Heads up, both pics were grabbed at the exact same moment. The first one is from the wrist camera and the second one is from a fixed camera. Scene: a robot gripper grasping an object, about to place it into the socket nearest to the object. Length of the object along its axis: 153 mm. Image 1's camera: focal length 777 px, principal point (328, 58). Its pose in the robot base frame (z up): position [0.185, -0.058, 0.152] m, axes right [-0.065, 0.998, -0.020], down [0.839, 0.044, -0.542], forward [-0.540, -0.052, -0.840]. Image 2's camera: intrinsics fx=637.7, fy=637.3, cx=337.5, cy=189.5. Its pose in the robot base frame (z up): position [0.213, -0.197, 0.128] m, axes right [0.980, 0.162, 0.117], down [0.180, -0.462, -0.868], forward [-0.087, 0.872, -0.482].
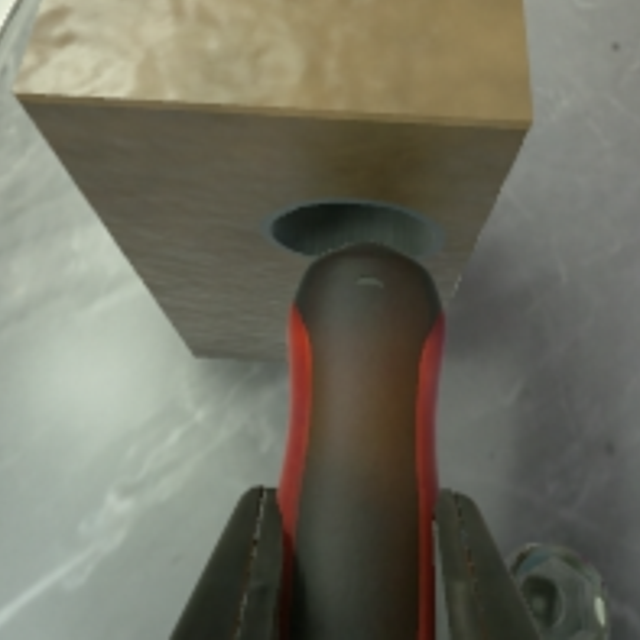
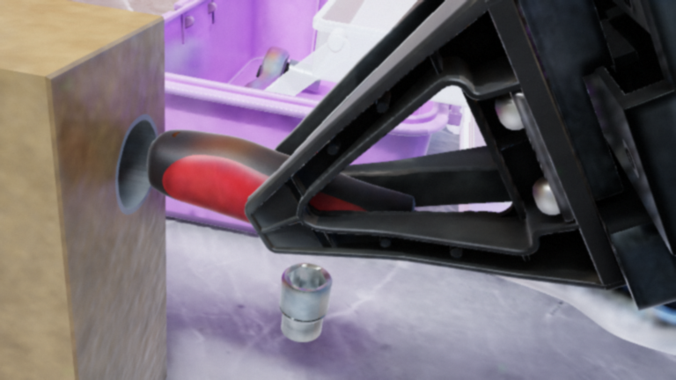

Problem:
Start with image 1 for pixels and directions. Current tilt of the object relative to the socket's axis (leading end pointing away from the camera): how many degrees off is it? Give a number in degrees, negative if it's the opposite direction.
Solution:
-6
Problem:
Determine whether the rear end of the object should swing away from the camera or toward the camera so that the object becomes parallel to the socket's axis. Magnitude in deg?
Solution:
toward, 6°
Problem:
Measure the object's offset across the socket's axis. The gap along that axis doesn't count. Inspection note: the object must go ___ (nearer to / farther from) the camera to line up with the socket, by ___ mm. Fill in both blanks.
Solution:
Farther from, 2.3 mm
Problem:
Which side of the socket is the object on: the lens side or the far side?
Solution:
the lens side
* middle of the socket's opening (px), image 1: (353, 235)
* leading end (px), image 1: (370, 248)
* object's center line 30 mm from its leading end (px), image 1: (358, 506)
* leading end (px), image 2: (152, 154)
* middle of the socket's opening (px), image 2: (138, 164)
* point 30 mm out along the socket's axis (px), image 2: (252, 185)
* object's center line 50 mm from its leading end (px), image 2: (338, 208)
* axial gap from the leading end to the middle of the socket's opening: 2.6 mm
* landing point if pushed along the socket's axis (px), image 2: (142, 153)
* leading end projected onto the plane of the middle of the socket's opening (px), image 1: (370, 230)
